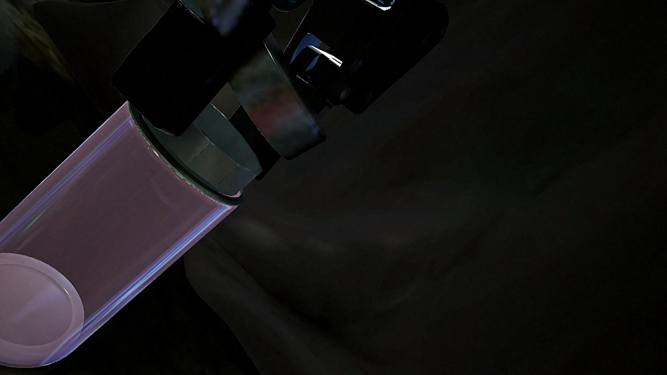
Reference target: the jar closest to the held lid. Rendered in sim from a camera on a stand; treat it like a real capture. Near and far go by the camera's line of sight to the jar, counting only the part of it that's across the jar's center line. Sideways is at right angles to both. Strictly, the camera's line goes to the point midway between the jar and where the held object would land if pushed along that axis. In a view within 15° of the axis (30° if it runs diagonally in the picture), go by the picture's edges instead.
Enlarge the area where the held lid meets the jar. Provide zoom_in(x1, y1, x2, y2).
zoom_in(120, 0, 380, 260)
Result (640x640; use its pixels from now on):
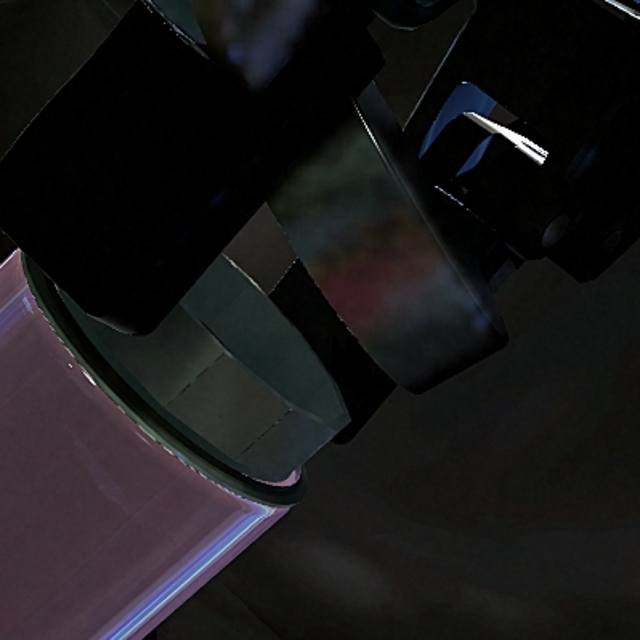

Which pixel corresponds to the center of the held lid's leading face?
(328, 234)

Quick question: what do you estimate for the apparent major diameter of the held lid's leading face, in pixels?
389 px

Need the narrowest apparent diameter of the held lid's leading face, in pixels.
65 px

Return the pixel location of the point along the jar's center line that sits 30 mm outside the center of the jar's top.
(428, 141)

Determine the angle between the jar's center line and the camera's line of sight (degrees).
77°

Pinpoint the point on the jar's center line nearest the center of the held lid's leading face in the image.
(327, 233)

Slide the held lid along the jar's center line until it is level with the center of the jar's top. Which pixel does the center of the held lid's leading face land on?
(242, 312)
